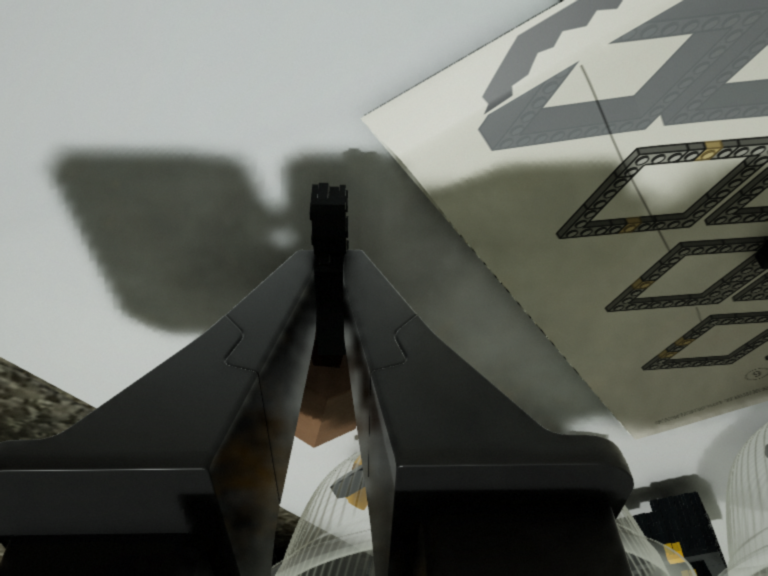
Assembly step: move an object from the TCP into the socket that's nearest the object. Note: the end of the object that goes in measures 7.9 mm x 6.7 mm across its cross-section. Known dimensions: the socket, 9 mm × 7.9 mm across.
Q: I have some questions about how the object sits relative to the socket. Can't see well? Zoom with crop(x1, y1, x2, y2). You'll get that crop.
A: crop(260, 220, 440, 400)
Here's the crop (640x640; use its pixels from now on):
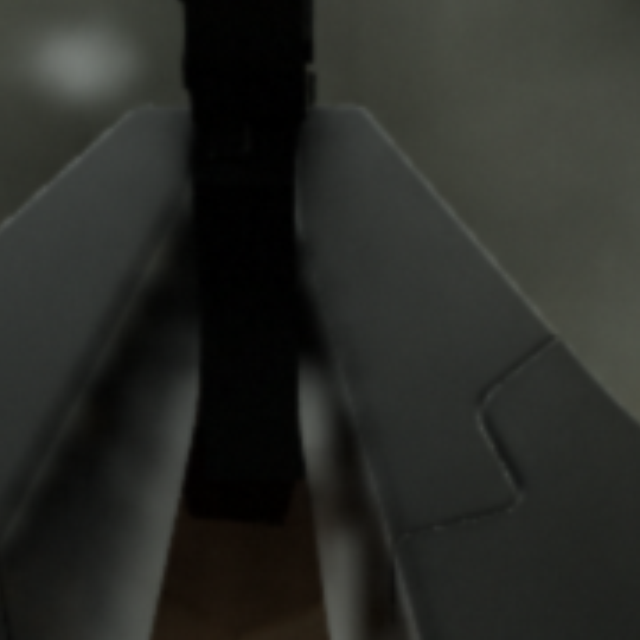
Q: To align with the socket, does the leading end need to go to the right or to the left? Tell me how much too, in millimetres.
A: 0 mm
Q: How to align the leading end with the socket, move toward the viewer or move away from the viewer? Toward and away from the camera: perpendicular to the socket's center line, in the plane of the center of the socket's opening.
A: away
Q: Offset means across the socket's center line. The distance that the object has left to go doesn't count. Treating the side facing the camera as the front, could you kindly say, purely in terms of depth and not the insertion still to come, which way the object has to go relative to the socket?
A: Toward the back
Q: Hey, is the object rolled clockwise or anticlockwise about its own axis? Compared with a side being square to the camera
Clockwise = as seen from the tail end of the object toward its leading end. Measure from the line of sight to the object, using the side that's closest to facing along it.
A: clockwise
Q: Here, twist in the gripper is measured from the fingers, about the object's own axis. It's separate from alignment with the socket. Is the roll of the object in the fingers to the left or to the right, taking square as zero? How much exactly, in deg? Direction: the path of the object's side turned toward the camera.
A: 0°
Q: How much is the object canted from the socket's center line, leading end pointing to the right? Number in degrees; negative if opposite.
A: 11
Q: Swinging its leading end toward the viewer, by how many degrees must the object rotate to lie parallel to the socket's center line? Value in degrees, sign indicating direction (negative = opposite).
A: -3
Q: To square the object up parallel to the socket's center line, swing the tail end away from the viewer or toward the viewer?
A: toward
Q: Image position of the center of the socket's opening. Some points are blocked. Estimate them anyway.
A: x=246, y=476
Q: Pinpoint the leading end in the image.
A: x=260, y=444
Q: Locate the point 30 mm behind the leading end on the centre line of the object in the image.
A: x=247, y=121
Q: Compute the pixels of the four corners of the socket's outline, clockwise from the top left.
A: x=186, y=424, x=308, y=437, x=307, y=528, x=181, y=516
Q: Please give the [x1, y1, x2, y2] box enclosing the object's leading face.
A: [207, 406, 312, 482]
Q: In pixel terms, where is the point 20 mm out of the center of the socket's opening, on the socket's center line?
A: x=291, y=304
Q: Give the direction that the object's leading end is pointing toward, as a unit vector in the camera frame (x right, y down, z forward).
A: [-0.03, 0.70, 0.71]
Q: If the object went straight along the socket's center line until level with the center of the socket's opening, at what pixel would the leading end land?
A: x=246, y=496
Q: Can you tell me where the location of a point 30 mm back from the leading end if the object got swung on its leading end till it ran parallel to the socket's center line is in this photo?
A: x=337, y=155
